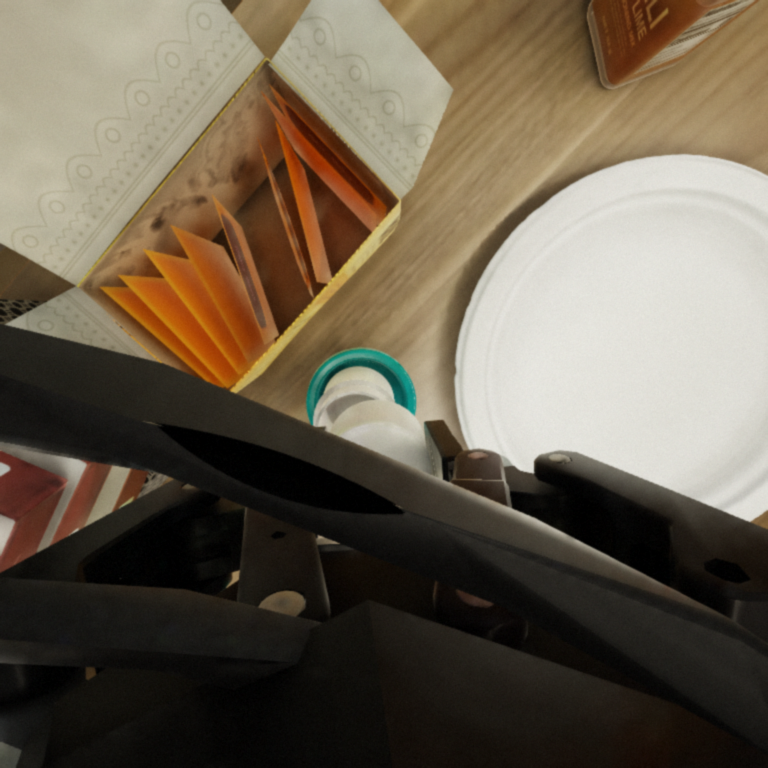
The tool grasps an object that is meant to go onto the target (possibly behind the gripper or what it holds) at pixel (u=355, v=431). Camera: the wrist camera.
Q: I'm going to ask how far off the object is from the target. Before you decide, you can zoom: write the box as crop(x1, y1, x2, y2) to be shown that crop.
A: crop(260, 350, 490, 580)
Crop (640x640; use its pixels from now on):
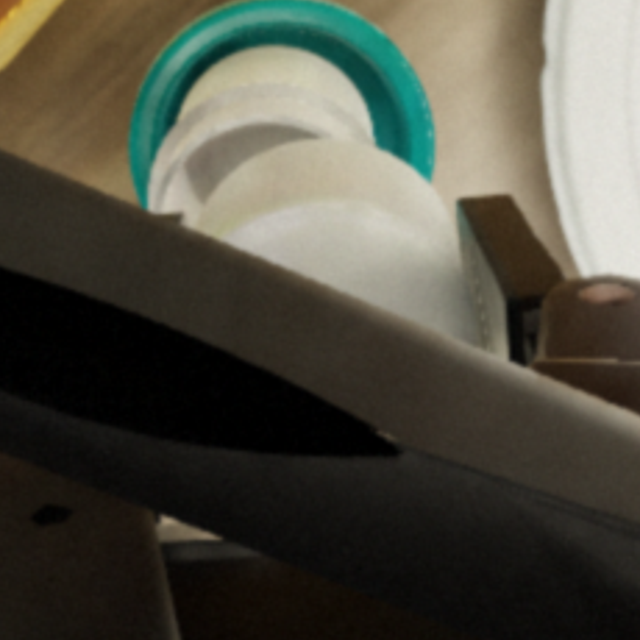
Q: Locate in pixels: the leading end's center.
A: [323, 263]
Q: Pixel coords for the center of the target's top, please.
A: [266, 227]
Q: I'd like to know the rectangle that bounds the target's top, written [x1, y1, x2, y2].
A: [151, 115, 381, 336]
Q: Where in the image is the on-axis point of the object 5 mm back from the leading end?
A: [324, 282]
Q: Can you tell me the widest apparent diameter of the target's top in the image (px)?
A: 231
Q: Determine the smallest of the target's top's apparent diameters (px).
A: 221
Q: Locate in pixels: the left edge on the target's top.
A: [149, 221]
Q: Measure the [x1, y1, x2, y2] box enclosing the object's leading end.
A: [189, 137, 456, 380]
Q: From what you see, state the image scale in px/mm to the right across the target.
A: 7.8
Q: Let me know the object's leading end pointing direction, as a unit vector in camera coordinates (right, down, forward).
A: [-0.04, -0.32, 0.95]
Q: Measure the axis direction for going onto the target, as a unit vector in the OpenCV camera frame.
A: [-0.02, -0.20, 0.98]
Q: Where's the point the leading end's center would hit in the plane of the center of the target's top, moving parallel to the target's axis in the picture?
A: [323, 239]
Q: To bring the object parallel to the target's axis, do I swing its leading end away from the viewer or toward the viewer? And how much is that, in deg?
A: 7.3° away
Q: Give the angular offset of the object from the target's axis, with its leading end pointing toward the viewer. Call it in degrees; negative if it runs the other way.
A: 7.3
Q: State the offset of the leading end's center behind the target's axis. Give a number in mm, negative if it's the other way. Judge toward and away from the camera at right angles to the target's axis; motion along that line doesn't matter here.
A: 1.1
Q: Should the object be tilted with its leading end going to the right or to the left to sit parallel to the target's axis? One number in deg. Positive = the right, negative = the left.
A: 1.4
